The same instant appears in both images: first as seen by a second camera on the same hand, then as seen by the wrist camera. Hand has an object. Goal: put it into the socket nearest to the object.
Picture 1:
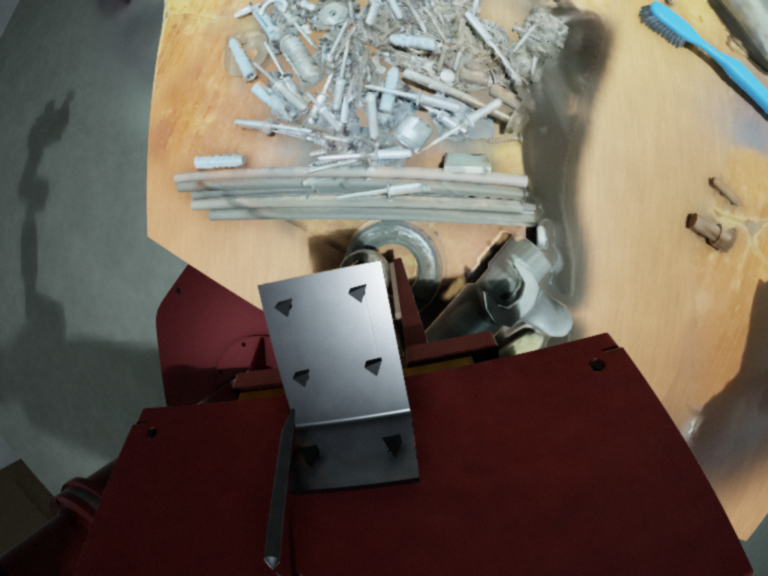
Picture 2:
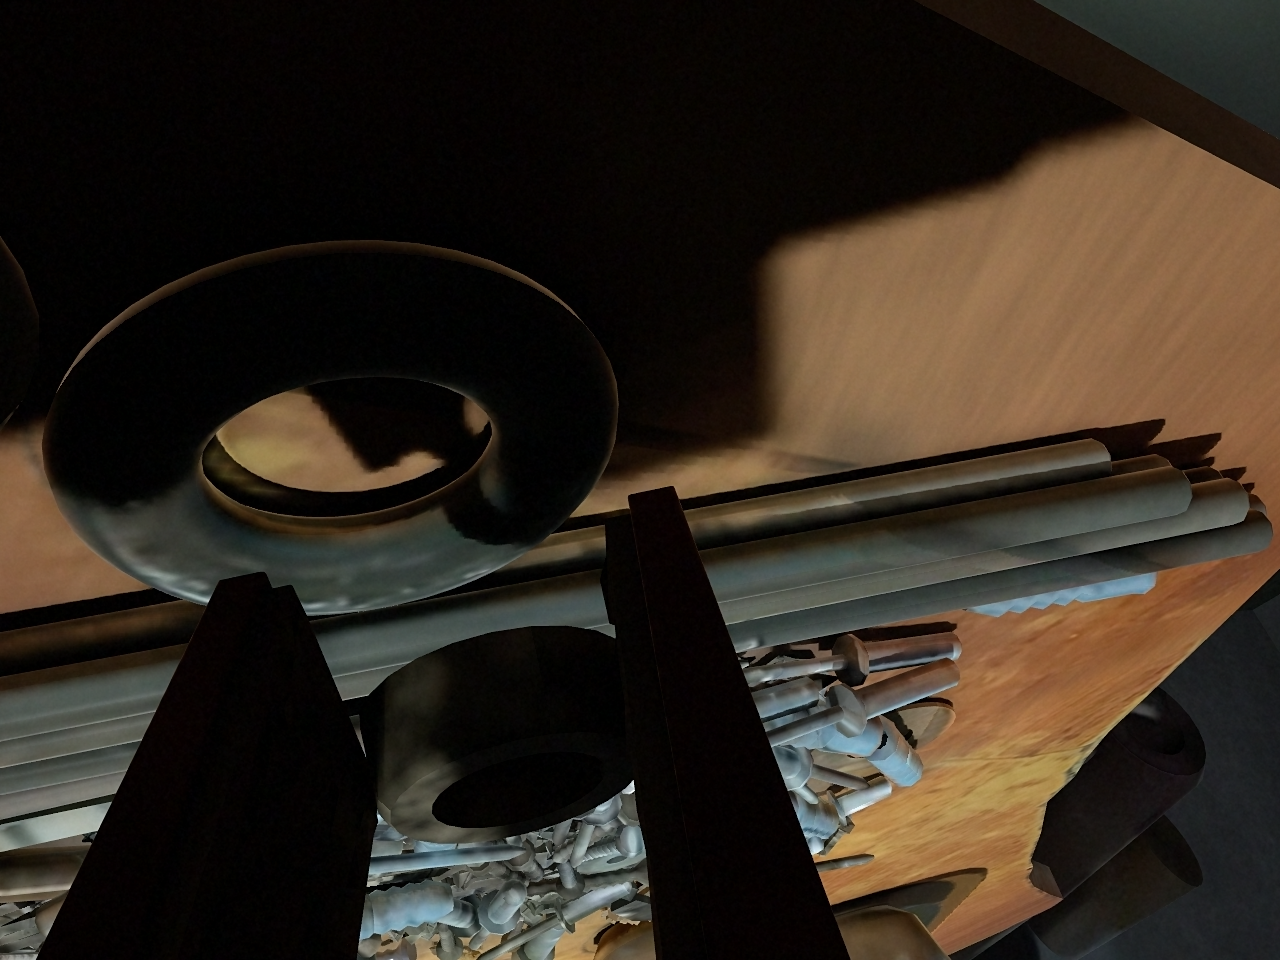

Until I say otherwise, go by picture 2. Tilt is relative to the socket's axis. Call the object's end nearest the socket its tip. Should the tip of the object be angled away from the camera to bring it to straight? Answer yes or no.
no

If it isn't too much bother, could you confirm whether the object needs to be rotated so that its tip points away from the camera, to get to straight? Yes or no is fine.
No

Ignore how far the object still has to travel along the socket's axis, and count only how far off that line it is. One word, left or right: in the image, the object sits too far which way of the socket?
right
